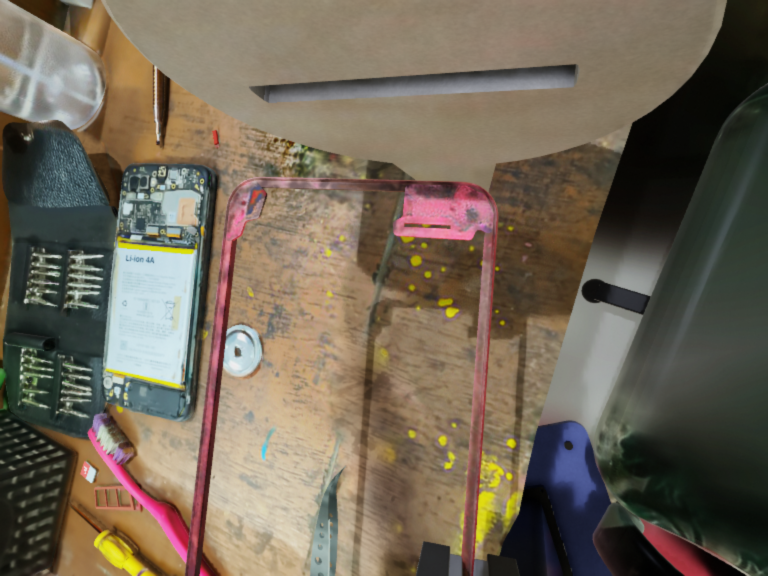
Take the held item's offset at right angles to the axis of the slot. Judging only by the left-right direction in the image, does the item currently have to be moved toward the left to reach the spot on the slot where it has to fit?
No

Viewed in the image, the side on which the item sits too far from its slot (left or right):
Left

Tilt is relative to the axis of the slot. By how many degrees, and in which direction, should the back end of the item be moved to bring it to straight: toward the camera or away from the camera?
4°, away from the camera

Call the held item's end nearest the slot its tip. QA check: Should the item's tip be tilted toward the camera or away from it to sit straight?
The tip should be tilted 4° toward the camera.

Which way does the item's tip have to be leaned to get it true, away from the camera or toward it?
Toward

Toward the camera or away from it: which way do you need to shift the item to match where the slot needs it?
Toward

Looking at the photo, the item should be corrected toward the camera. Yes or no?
Yes
